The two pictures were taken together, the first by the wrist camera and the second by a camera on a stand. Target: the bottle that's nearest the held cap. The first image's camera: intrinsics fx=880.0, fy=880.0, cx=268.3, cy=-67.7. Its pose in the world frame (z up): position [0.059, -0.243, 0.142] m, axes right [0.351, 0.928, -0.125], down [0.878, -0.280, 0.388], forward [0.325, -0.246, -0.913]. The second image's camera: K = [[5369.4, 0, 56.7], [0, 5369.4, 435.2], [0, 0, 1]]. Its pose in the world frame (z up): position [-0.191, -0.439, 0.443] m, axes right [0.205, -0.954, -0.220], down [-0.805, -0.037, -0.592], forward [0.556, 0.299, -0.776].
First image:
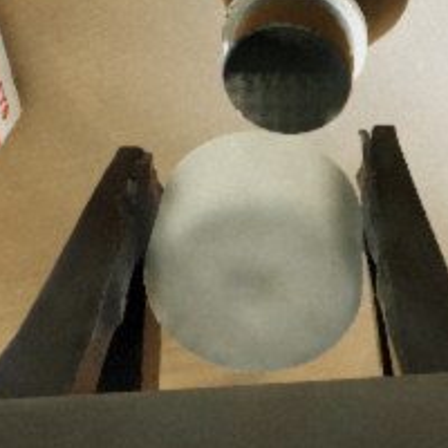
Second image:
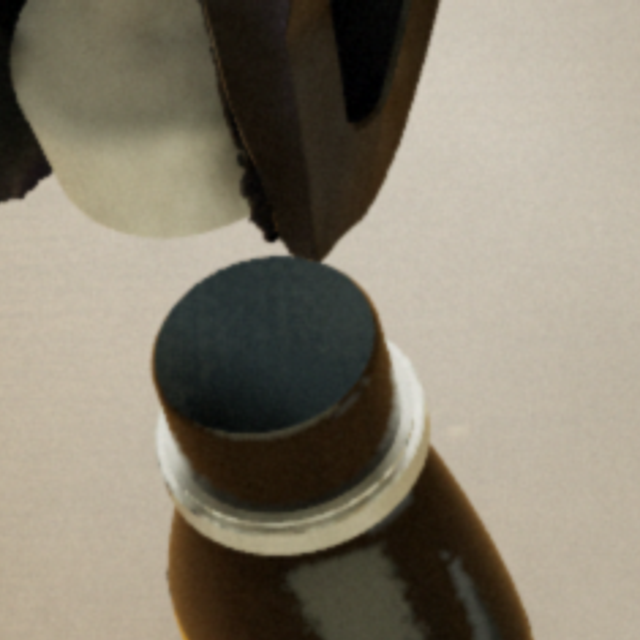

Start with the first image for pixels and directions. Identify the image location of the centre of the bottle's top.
[286, 81]
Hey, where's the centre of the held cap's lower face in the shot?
[260, 218]
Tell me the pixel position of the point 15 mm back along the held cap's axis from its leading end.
[251, 287]
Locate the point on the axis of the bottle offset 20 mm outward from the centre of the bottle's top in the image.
[273, 146]
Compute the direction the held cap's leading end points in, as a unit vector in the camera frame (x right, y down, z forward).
[0.07, -0.31, 0.95]
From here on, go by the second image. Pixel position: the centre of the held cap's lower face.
[193, 116]
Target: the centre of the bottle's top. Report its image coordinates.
[264, 343]
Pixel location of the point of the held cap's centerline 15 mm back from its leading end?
[149, 27]
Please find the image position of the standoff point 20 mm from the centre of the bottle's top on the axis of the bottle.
[227, 227]
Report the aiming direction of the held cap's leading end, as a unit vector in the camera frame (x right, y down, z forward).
[0.31, 0.54, 0.78]
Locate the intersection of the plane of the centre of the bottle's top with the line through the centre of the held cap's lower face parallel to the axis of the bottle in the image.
[264, 341]
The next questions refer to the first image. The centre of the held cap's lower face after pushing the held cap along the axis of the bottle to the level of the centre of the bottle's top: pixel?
[286, 83]
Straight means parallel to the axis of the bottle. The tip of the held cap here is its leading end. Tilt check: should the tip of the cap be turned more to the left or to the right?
right
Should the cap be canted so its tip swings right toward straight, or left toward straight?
Right
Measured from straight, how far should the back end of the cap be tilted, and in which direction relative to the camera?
5.5°, away from the camera
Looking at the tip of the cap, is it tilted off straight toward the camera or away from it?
Away
